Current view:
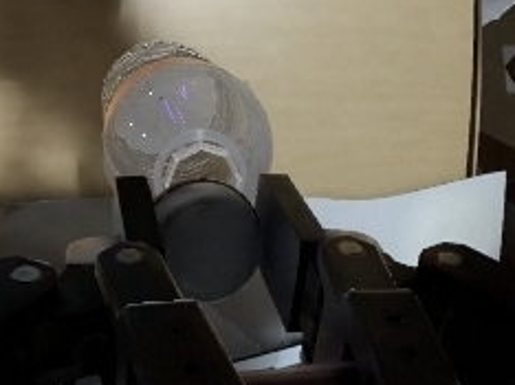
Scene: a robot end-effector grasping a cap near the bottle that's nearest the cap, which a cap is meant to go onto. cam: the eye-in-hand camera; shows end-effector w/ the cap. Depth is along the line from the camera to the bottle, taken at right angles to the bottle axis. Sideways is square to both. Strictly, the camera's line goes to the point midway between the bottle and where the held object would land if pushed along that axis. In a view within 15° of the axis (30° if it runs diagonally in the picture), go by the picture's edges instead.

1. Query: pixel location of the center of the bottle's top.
[203, 183]
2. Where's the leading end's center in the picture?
[199, 238]
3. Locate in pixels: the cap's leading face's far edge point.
[223, 291]
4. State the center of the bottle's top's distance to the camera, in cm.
23.1 cm
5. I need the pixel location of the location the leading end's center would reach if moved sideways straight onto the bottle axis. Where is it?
[233, 241]
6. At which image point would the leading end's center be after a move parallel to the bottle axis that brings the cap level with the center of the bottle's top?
[177, 180]
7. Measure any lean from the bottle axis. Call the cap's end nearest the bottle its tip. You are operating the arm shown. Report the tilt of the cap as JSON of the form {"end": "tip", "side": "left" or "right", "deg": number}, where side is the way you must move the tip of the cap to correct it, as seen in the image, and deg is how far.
{"end": "tip", "side": "right", "deg": 5}
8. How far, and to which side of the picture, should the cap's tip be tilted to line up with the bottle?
5° to the right
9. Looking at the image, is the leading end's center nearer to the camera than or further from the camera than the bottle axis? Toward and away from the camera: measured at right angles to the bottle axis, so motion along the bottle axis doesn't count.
Nearer
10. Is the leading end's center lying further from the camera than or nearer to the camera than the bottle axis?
Nearer
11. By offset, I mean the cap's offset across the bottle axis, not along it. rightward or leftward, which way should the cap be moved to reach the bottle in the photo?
rightward
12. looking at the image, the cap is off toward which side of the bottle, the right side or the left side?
the left side
